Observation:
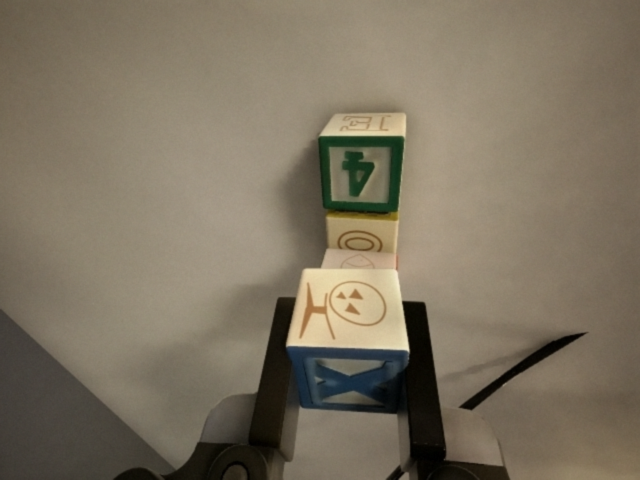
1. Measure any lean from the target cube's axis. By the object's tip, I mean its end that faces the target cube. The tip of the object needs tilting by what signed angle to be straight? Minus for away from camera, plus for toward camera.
+2°
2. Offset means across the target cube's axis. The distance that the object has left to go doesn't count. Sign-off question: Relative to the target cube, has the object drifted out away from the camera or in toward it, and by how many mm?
Out away from the camera, 5 mm
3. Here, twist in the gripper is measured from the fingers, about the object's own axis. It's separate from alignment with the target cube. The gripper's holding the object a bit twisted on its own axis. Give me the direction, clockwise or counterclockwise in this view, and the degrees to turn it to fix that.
Clockwise, 2°
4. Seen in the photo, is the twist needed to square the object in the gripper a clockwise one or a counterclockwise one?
It's a clockwise twist.
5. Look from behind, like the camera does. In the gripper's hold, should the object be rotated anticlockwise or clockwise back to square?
It should be rotated clockwise by 2 degrees.
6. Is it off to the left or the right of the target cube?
right
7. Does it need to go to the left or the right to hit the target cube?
left
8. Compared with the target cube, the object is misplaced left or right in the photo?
Right
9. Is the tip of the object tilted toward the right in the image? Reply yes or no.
no
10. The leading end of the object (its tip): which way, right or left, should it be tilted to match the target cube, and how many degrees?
Right, 6°
